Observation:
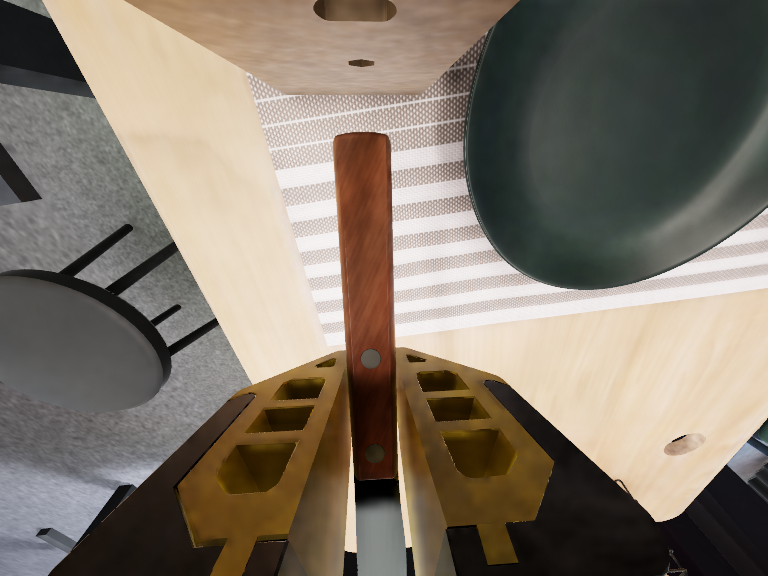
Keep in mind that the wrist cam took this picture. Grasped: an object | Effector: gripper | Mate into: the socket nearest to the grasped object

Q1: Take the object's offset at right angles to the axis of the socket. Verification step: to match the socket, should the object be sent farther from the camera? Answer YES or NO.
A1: NO

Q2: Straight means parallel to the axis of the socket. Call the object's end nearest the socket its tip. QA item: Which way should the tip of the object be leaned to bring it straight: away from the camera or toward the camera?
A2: The tip should be leaned 27° toward the camera.

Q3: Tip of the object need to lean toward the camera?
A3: Yes

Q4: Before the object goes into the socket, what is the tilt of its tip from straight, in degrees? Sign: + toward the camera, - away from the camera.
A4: -27°
